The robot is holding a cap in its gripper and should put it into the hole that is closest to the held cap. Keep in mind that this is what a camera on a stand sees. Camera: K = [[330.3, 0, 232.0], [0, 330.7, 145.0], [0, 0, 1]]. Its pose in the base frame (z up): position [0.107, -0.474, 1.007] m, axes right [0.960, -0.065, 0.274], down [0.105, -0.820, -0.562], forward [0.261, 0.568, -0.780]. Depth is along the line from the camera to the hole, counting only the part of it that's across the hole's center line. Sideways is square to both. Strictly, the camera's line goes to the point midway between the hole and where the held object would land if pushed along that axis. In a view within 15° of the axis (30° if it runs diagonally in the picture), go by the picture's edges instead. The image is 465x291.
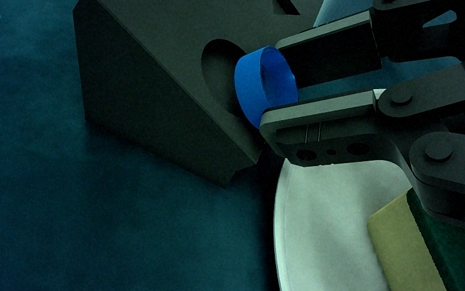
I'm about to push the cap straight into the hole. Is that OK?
Not yet. Swing the cap's rear end 9° up in the image and 6° towards the camera, pivoting on its leading end. Shift the cap 0.0094 m up in the image and 0.0028 m towards the camera. Then guide it straight in.
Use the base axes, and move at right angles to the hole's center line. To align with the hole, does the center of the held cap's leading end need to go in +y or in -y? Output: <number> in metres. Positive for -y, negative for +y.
-0.0042
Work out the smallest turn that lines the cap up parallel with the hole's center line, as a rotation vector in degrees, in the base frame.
[-2, -10, -1]
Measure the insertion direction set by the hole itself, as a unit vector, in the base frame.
[-0.44, 0.20, -0.88]
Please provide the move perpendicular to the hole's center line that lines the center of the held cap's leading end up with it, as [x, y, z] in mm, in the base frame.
[-7.5, 4.2, 4.8]
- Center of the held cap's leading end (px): (257, 93)
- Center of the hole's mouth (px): (234, 77)
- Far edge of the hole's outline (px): (255, 67)
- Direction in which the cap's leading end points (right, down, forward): [-0.80, 0.19, 0.57]
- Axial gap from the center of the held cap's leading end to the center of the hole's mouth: 0.0037 m
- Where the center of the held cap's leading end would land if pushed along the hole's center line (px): (250, 97)
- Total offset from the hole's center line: 0.0099 m
